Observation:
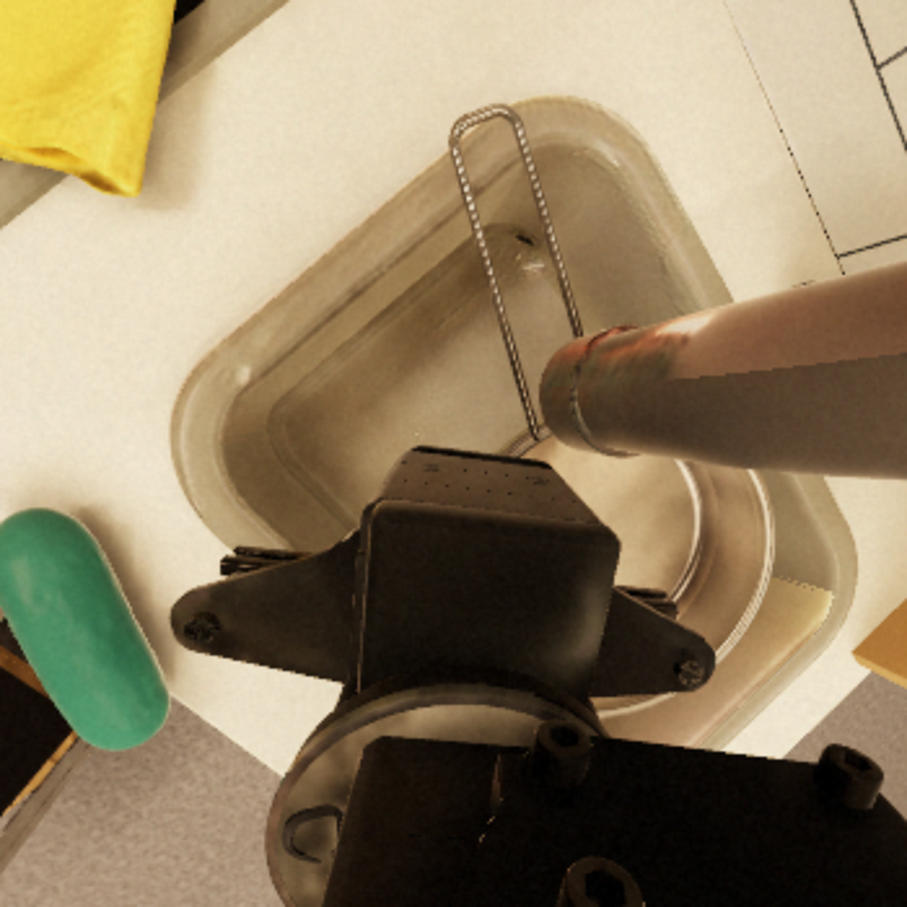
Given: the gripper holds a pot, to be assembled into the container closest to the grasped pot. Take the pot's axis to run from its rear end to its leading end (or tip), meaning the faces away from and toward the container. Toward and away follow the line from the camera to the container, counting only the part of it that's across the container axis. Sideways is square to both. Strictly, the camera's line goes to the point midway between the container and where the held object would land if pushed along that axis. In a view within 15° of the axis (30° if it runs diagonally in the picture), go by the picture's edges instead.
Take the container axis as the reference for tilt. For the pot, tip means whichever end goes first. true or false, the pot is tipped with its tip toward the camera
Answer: false

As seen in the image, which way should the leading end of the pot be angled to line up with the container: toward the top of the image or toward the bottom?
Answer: bottom

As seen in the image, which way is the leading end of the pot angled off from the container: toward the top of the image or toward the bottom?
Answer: top

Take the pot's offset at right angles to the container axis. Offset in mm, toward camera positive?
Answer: 8.9 mm

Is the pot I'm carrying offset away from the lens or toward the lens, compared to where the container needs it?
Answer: It's offset toward the lens.

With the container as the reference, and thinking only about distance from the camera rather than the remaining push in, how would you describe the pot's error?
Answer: Closer to the camera than the target
